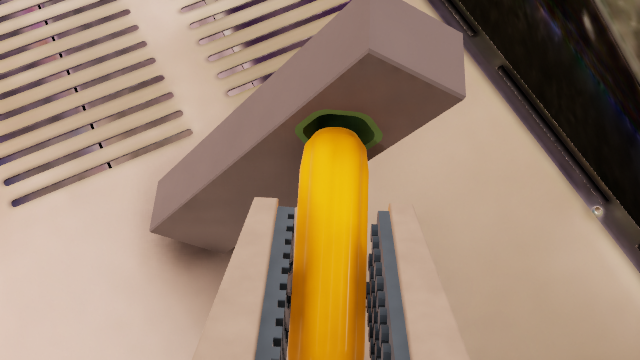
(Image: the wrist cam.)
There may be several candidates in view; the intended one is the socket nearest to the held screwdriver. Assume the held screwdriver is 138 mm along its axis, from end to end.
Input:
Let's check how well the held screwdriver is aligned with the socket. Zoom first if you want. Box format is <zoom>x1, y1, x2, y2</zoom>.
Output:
<zoom>200, 0, 560, 360</zoom>
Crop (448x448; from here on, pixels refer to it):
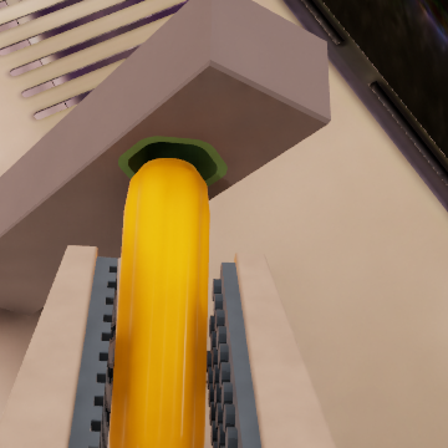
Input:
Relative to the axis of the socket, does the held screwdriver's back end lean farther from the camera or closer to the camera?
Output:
farther
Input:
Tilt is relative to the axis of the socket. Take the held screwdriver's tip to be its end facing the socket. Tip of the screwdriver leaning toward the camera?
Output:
Yes
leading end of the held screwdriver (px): [169, 168]
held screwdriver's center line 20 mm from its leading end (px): [163, 283]
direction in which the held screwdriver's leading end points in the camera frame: [0.05, -0.91, 0.42]
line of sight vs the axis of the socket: 57°
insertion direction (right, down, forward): [0.05, -0.87, 0.48]
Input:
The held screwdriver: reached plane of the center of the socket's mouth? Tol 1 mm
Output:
yes
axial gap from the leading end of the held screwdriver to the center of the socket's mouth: 0 mm
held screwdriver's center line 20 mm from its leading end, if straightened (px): [163, 280]
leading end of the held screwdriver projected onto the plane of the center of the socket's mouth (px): [169, 166]
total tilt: 4°
